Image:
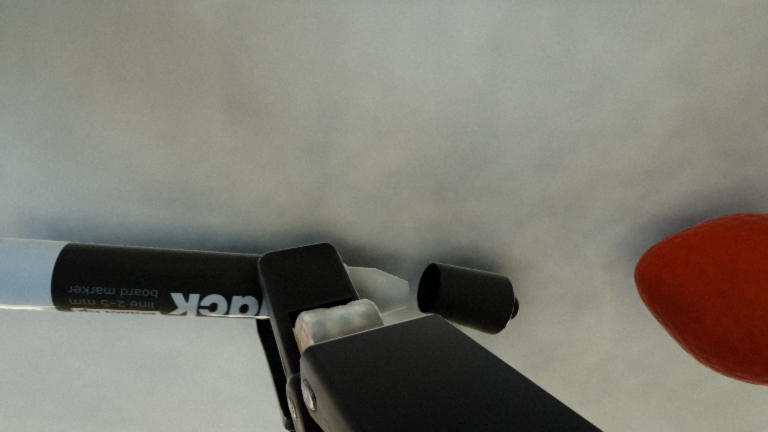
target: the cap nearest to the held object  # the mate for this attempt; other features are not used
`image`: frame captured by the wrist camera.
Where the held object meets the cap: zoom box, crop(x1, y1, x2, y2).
crop(330, 230, 460, 360)
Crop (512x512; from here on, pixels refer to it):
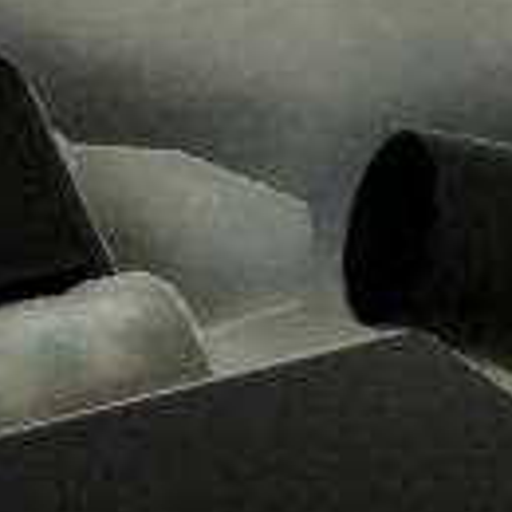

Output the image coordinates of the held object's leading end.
(298, 253)

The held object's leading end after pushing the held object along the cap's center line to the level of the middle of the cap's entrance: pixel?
(348, 264)

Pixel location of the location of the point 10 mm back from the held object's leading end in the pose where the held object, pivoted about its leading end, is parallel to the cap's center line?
(178, 225)

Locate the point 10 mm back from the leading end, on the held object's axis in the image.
(171, 246)

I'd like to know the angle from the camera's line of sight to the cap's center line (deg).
65

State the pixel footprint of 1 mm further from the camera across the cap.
5.7

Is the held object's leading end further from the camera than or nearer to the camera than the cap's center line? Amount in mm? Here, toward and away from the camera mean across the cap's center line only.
6 mm further

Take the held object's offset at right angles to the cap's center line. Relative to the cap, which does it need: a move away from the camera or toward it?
toward

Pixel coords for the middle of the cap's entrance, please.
(388, 228)

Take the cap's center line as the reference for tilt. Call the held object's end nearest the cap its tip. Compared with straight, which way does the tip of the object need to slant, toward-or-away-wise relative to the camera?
Away from the camera

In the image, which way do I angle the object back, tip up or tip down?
Tip down

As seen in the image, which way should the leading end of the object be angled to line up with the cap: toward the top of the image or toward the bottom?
bottom

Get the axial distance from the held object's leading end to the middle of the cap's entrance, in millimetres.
4

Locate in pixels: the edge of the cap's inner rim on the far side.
(349, 219)

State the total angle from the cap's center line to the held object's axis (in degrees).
12
